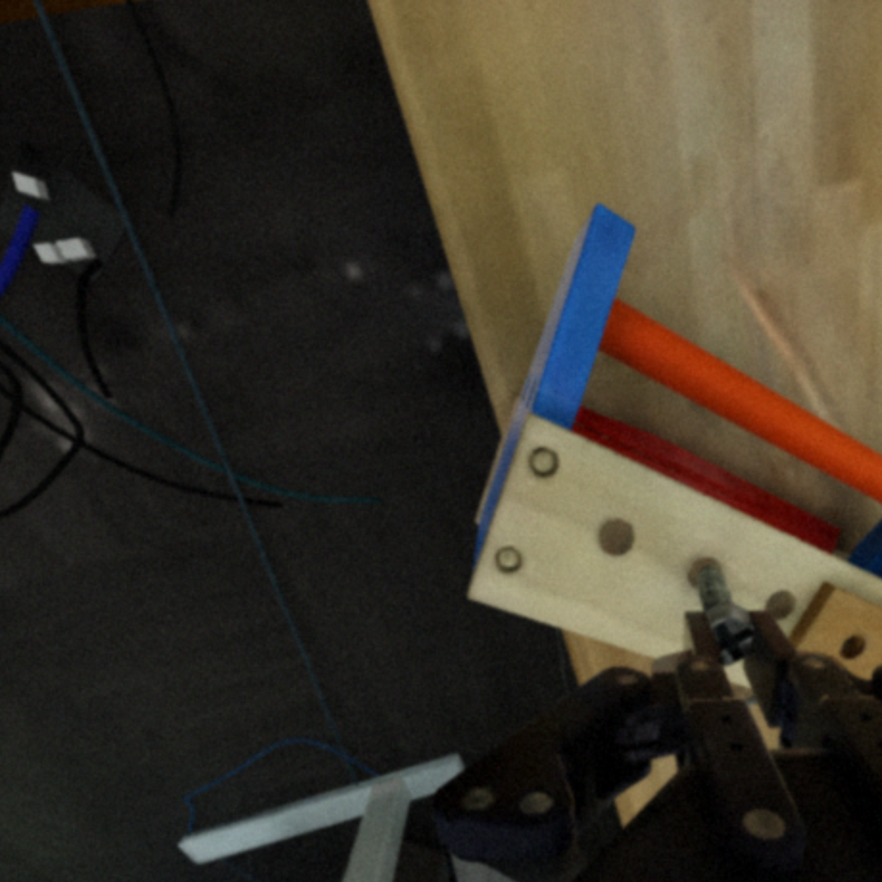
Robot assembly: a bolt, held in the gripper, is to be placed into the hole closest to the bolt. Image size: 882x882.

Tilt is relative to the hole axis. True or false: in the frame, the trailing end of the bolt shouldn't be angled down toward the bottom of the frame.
True

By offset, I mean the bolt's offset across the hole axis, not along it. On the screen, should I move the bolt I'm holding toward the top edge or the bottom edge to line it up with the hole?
bottom

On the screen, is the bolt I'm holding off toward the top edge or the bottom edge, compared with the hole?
top

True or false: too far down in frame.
False

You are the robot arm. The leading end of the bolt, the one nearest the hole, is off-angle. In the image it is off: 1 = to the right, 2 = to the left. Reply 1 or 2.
1
